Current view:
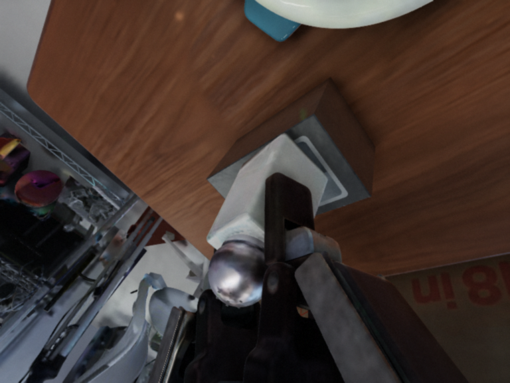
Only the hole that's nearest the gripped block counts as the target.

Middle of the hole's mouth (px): (295, 181)
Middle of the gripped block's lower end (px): (284, 170)
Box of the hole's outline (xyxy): [251, 139, 343, 214]
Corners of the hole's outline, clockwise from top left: (251, 169), (303, 139), (343, 193), (289, 214)
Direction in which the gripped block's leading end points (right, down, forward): [0.32, -0.63, 0.71]

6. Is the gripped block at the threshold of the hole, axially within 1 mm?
No
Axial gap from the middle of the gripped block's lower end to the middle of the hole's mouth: 4 mm
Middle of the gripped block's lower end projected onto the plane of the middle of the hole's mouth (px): (286, 166)

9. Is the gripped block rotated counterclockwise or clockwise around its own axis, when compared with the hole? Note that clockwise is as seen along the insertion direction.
Counterclockwise

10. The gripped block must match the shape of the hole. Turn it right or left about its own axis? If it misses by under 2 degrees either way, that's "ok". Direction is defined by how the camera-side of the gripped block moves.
Right

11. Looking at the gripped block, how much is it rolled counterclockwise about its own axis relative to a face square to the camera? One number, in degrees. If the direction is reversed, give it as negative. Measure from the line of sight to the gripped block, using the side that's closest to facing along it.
-28

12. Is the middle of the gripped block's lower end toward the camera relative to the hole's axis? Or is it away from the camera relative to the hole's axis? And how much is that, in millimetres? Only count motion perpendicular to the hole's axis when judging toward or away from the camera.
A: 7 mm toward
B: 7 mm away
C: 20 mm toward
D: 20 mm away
A

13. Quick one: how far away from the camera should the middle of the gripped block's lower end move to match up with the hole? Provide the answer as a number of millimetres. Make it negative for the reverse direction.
7

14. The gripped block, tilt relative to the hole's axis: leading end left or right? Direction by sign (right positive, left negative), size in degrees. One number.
-1
